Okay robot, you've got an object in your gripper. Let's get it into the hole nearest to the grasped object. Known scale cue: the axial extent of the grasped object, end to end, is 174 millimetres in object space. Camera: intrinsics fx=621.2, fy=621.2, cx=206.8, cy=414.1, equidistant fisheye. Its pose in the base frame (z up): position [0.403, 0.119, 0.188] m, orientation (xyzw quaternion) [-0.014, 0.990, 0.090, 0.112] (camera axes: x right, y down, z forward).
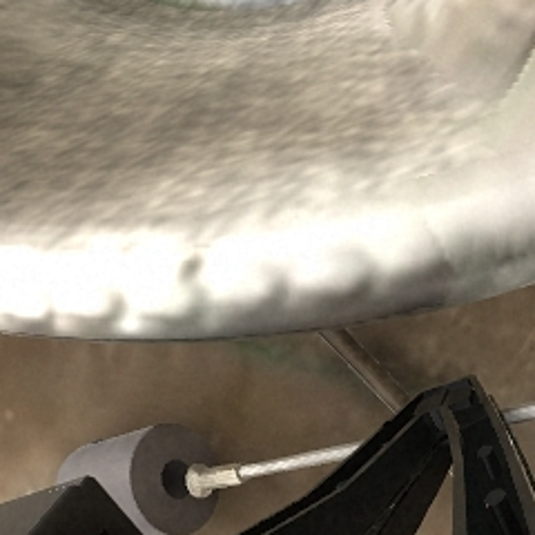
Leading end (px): (195, 481)
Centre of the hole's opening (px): (177, 479)
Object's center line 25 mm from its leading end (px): (262, 468)
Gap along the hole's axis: 1.7 mm
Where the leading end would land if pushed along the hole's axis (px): (191, 482)
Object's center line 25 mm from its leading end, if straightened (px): (262, 470)
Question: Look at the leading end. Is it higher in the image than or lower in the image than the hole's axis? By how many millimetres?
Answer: Lower, 1.5 mm
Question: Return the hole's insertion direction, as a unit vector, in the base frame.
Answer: [0.78, 0.32, -0.53]
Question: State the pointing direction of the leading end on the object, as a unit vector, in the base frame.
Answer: [0.78, 0.34, -0.52]
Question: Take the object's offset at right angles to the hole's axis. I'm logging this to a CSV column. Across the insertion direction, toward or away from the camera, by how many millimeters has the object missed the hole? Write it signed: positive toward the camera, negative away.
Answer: -4.4
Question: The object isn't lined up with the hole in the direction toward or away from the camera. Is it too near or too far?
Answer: Too far
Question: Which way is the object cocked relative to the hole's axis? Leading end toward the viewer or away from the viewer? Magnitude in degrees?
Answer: Toward, 0.2 degrees
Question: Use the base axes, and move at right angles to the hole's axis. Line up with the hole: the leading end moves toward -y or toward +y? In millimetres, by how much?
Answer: -y, 1.6 mm
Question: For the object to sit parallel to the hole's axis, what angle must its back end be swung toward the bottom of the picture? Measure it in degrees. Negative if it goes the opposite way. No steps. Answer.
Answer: 0.9
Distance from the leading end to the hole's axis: 4.6 mm
